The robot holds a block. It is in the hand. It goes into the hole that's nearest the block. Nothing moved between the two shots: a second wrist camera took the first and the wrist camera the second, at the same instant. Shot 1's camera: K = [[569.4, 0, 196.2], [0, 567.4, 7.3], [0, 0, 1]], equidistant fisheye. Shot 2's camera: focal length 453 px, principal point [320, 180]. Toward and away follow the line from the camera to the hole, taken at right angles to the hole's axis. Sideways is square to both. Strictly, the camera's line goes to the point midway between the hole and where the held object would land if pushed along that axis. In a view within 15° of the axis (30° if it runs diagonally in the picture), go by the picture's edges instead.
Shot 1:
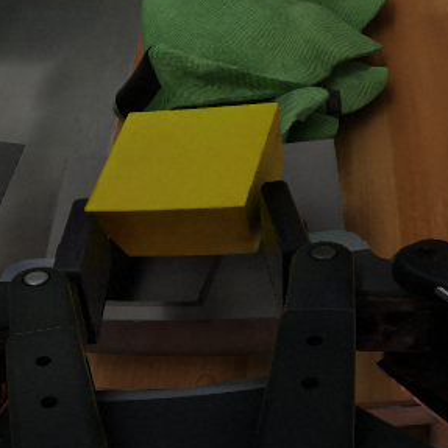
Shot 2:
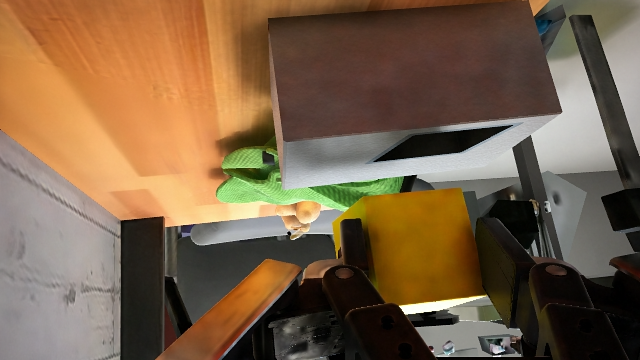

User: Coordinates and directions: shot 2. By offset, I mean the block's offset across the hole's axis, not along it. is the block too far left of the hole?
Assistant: yes
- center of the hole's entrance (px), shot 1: [153, 261]
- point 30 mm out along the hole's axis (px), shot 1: [128, 222]
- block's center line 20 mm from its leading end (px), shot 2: [403, 253]
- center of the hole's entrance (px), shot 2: [439, 144]
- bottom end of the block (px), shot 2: [393, 205]
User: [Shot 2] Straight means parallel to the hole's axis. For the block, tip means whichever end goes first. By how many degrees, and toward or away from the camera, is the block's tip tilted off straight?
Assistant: 9 degrees, away from the camera.
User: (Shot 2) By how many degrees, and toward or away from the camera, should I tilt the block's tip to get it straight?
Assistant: 9 degrees, toward the camera.
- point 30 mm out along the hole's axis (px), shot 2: [455, 216]
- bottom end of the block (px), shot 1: [206, 212]
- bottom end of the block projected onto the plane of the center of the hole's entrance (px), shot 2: [383, 155]
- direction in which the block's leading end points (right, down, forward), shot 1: [0.17, 0.63, 0.75]
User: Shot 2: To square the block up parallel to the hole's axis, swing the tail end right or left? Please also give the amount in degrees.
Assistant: 1° left
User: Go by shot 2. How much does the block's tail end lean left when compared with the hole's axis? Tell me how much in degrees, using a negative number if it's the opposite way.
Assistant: -1
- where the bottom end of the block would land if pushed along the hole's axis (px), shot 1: [218, 241]
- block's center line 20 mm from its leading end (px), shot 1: [195, 189]
